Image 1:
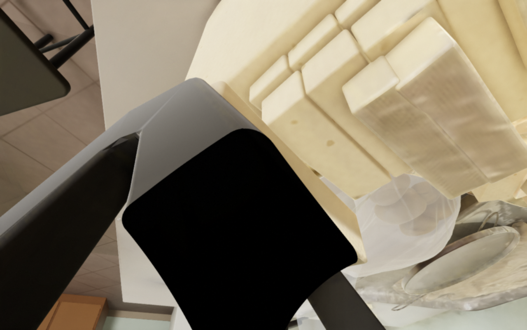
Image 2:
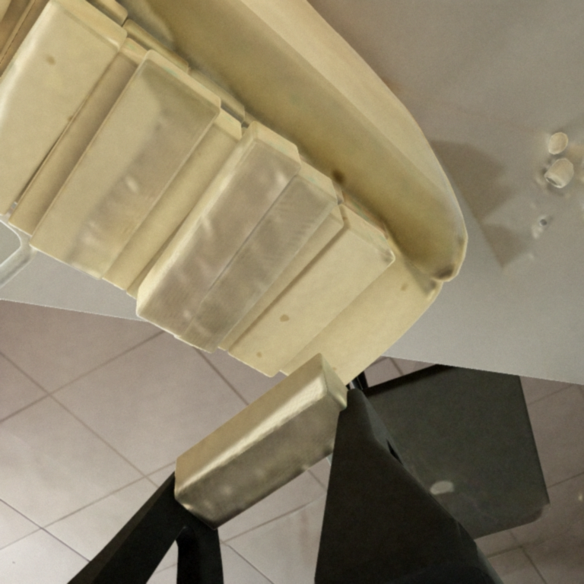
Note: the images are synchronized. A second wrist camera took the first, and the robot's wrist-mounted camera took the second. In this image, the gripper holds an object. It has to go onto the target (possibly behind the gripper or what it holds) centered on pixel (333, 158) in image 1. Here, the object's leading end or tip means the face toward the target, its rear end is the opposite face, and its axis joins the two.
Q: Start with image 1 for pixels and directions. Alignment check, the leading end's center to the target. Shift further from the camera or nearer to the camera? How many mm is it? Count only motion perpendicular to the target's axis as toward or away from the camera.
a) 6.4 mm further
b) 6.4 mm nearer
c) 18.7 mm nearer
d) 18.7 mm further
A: d
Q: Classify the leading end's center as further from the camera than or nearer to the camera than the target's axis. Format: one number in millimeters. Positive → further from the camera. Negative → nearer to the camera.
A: -18.7
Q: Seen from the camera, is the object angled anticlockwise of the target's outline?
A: No
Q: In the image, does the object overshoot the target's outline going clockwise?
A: Yes.
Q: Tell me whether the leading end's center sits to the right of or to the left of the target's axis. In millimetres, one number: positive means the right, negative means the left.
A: -16.9
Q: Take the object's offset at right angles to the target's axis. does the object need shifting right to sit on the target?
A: yes
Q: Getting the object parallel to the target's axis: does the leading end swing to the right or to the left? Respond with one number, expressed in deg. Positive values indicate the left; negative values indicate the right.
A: +1
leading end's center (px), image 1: (268, 173)
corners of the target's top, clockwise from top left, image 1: (259, 130), (304, 94), (394, 181), (353, 201)
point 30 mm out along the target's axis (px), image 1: (357, 251)
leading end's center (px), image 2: (262, 427)
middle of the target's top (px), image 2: (308, 308)
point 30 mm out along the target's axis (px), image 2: (323, 390)
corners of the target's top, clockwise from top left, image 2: (350, 225), (397, 259), (272, 380), (225, 353)
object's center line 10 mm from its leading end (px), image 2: (264, 459)
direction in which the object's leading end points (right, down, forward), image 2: [-0.07, -0.58, 0.81]
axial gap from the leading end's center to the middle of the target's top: 18.9 mm
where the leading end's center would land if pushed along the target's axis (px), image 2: (259, 375)
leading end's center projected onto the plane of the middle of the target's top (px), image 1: (267, 120)
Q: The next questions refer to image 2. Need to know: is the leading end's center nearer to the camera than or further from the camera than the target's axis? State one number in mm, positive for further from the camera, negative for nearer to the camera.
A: +20.4
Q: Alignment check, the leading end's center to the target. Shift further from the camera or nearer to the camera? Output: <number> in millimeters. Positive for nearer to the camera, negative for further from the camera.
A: +20.4
